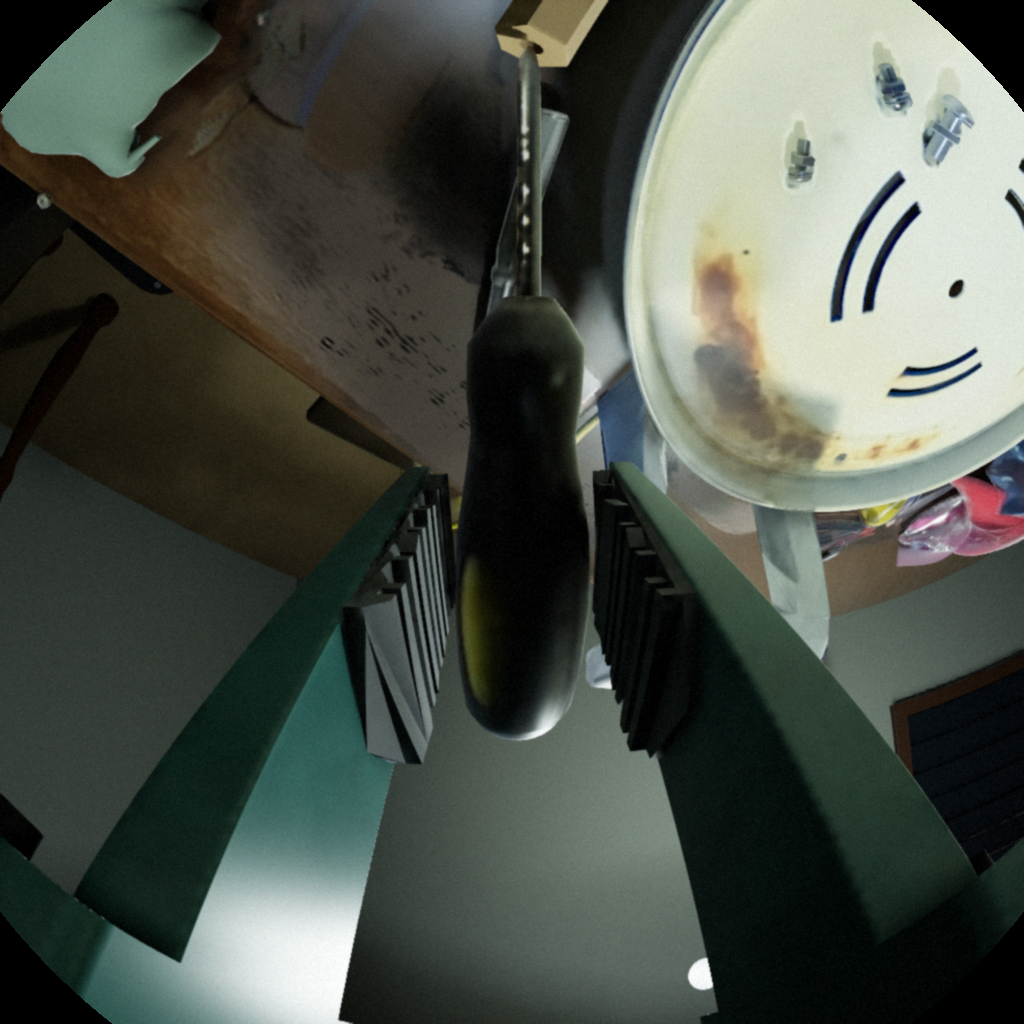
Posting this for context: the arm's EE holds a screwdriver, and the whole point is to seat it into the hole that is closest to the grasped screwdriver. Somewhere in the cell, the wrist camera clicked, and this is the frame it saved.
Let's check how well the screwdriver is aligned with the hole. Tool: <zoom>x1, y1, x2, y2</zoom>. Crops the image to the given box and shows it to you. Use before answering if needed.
<zoom>380, 0, 600, 220</zoom>
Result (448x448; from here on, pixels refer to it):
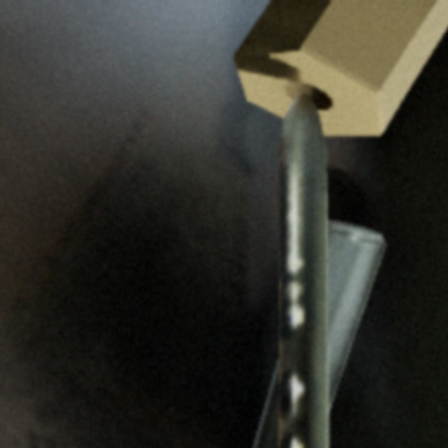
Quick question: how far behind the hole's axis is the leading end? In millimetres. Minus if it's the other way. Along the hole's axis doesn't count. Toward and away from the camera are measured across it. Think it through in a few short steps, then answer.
Leading end at (302, 96), hole at (308, 96)
Gap along the axis ≈ 2.6 mm
Pushed straight in, it lands at (313, 78)
Its miss has a component of 18.5 px toward the viewer
Scale that way ≈ 4.79 px/mm
Offset = 18.5 / 4.79 = 3.9 mm
Answer: -3.9
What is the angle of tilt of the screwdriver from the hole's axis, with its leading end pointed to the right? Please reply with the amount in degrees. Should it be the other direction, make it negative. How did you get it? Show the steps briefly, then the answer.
Leading end at (302, 96)
30 mm back along its center line: (298, 352)
If it were straight, that would be at (167, 341)
The difference has a component of 118.6 px to the right
At about 11.46 px/mm, that's 118.6 / 11.46 = 10.3 mm
Its rear end leans asin(10.3 / 30) = 20° that way, so its leading end points to the left
Answer: -20
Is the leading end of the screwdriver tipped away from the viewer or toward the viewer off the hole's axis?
Away
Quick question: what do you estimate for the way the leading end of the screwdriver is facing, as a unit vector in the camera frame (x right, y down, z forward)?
[0.02, -0.94, -0.35]
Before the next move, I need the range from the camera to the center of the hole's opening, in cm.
10.4 cm
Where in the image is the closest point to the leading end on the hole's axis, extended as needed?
(297, 113)
